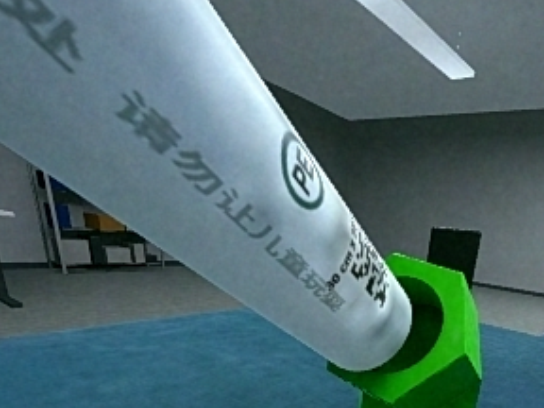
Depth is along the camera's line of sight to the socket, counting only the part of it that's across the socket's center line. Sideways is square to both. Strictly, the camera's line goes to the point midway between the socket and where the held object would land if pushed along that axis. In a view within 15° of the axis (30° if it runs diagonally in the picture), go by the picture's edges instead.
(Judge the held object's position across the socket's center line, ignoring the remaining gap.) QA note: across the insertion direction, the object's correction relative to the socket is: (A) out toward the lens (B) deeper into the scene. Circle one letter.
A

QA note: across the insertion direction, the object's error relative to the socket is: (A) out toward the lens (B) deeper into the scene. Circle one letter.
B

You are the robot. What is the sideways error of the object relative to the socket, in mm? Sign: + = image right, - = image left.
-7.7 mm
